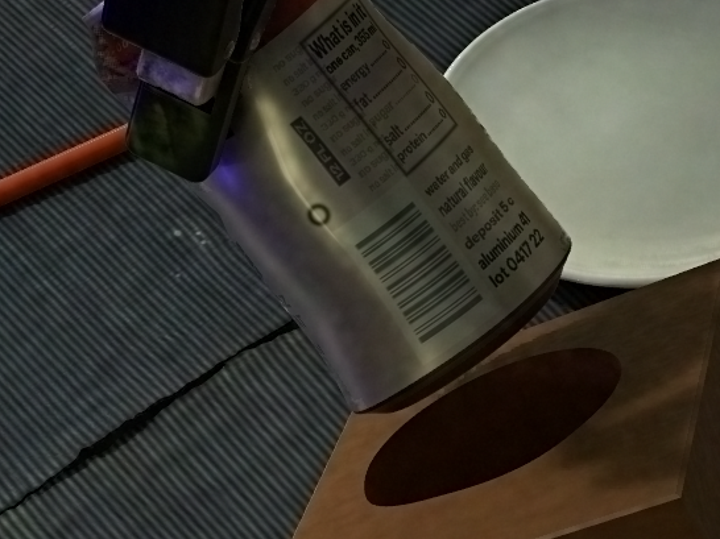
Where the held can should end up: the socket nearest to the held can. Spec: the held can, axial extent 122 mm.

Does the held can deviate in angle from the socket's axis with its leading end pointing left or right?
right

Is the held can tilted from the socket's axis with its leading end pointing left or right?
right

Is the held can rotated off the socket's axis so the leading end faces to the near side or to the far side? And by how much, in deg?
6° to the near side

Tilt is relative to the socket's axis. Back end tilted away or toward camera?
away

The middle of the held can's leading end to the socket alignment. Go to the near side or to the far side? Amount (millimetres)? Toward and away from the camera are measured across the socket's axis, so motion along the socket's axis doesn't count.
10.7 mm to the near side

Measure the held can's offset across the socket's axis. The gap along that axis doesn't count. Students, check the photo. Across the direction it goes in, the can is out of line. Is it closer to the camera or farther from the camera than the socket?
Farther
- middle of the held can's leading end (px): [471, 344]
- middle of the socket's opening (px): [487, 425]
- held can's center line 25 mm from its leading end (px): [410, 266]
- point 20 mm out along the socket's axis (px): [451, 357]
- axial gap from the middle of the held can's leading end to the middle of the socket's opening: 16.9 mm
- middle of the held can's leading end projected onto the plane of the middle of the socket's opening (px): [500, 401]
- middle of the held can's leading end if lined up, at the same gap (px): [457, 367]
